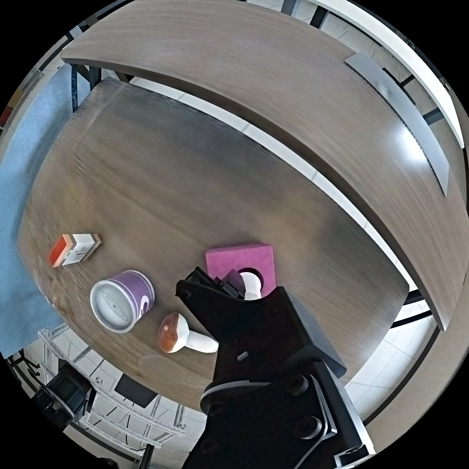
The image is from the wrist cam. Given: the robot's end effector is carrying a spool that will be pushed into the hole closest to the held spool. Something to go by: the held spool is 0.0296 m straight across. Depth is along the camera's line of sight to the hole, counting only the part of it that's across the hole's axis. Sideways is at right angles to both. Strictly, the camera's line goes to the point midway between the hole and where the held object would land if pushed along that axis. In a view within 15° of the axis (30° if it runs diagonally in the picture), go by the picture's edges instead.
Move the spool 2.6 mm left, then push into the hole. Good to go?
No. That move goes the wrong way. Swing the spool's back end 8 deg right and 2 deg towards the camera, pivoting on its leading end. Move the spool 2.6 mm right. Then push it straight in.
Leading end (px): (246,285)
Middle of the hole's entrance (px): (247,283)
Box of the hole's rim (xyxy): [231, 267, 263, 298]
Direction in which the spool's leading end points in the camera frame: [0.06, -0.11, 0.99]
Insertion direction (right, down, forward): [-0.06, -0.01, 1.00]
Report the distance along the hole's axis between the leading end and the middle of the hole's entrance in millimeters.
Hard to tell at this size: about 0 to 8 mm. A closer look would help.
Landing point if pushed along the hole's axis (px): (245,285)
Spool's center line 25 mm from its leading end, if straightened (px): (249,294)
